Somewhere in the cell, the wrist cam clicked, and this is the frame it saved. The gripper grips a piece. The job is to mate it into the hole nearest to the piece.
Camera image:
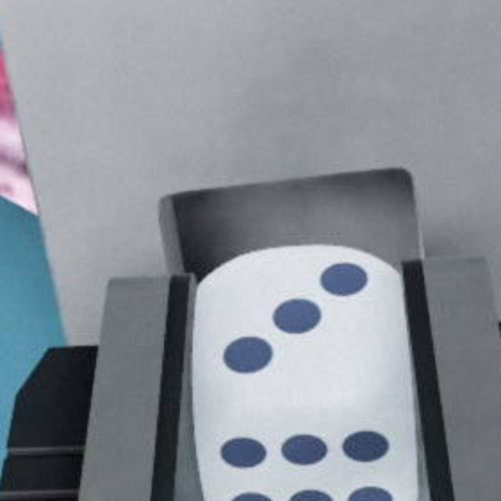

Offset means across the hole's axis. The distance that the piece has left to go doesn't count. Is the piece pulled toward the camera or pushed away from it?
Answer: pulled

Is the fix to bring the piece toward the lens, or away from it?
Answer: Away from the lens, 3 mm.

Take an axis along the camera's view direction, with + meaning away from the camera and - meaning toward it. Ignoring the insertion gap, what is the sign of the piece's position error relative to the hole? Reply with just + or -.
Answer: -

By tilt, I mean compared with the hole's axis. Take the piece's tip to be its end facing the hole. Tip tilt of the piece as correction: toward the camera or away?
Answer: As correction, the tip should be tilted 12° away from the camera.

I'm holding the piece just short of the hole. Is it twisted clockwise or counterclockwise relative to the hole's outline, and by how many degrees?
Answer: Clockwise, 2 degrees.
